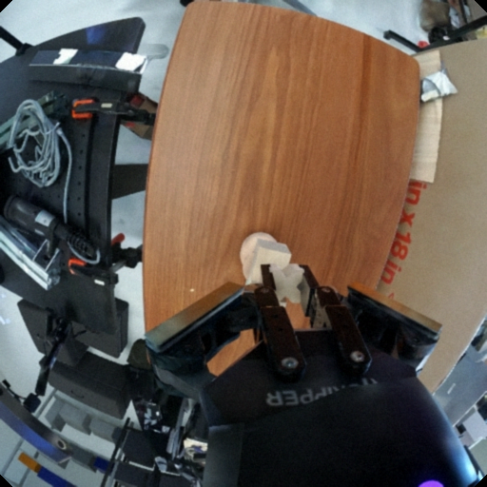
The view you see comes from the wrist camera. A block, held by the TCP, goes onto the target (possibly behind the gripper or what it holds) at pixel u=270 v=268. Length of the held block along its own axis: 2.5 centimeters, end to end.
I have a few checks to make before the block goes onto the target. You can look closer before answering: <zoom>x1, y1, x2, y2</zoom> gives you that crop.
<zoom>240, 230, 340, 330</zoom>
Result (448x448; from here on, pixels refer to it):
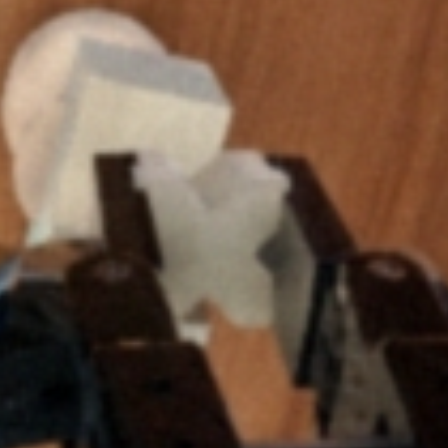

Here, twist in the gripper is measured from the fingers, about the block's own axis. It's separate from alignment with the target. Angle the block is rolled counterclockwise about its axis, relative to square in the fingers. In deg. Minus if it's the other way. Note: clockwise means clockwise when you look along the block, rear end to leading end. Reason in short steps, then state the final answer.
Across its leading end, its midline runs from [117, 214] to [252, 216]
Square in the fingers, that would run from [117, 214] to [252, 216]
So it's rolled about 0°
Answer: 0

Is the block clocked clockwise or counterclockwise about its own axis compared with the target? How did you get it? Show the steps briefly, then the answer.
Across its leading end, its midline runs from [117, 214] to [252, 216]
Matched to the target, that would run from [119, 201] to [250, 229]
So it's rolled about 11° counterclockwise
Answer: Counterclockwise

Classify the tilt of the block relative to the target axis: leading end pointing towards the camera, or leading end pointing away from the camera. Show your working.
If it were straight, the block would be seen about 28° from end-on
It's seen about 16° from end-on
Its rear end leans 28 - 16 = 12° towards the camera, so its leading end points away from the camera
Answer: Away
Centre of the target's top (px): [138, 173]
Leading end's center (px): [185, 215]
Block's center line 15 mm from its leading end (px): [199, 238]
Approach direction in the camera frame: [0.02, -0.31, 0.95]
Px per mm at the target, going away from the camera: 4.6
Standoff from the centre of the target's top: 24.1 mm
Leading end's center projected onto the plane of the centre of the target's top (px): [169, 160]
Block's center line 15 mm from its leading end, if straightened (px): [197, 257]
